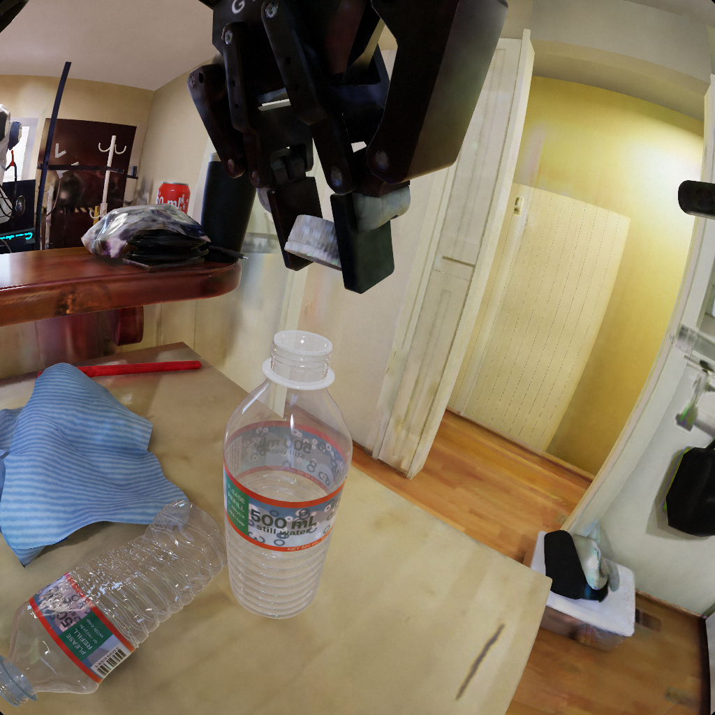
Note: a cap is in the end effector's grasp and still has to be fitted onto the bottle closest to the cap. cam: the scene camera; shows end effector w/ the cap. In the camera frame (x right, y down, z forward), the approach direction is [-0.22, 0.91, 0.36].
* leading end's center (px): (319, 261)
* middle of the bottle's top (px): (303, 340)
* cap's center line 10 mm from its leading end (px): (328, 238)
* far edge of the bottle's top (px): (305, 330)
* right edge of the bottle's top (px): (333, 345)
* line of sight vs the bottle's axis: 70°
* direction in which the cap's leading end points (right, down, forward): [-0.35, 0.92, 0.16]
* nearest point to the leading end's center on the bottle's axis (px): (318, 262)
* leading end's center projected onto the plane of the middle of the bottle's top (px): (305, 339)
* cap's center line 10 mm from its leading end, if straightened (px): (324, 237)
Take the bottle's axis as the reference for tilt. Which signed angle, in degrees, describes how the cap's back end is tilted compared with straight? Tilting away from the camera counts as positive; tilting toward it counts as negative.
+10°
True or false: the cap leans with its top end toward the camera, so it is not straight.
False
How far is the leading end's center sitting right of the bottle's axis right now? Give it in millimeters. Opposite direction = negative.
+0.5
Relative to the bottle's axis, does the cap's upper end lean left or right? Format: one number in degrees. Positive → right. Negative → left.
+9
